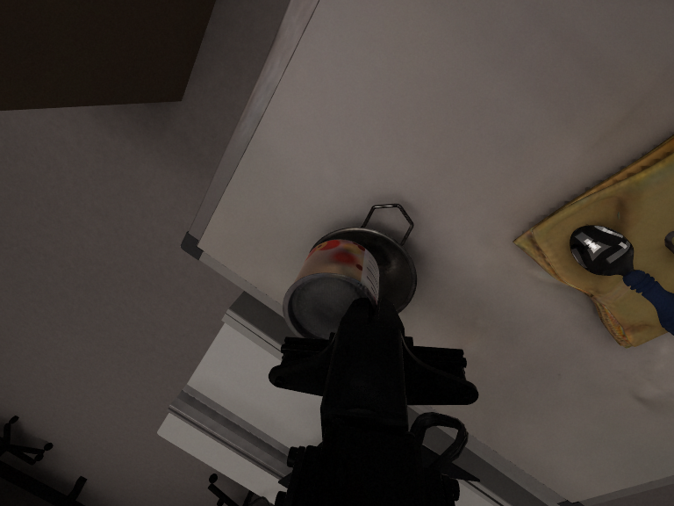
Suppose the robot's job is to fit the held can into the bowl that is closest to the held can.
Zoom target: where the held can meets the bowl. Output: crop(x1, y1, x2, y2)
crop(220, 130, 480, 390)
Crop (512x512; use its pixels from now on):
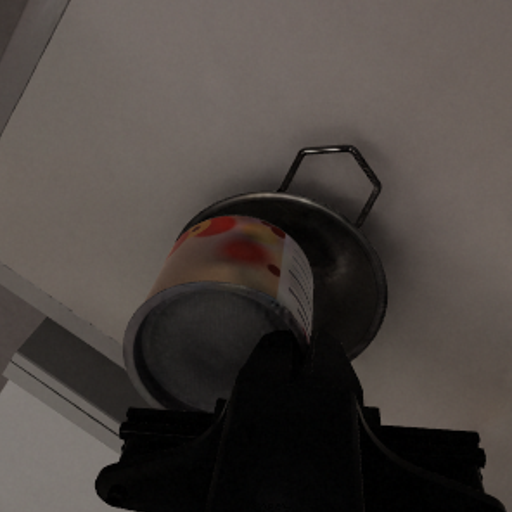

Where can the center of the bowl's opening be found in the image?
(272,294)

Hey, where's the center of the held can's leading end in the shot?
(238,282)

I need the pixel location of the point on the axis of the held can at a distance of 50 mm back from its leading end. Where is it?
(219,354)

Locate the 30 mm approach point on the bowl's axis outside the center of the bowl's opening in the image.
(262,334)

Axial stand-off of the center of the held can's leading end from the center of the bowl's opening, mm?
10 mm

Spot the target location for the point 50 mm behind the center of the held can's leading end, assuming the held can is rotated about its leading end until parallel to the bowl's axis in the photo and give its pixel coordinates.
(211,355)

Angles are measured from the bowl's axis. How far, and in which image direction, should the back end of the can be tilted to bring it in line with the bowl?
3° to the left

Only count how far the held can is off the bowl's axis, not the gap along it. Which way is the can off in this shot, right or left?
It's off to the left.

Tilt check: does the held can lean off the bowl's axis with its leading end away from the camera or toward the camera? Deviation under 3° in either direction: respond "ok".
ok

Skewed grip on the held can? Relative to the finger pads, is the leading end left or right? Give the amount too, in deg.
0°

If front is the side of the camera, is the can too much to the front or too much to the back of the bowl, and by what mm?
Too much to the front, 8 mm.

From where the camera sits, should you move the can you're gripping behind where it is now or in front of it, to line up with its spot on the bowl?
Behind
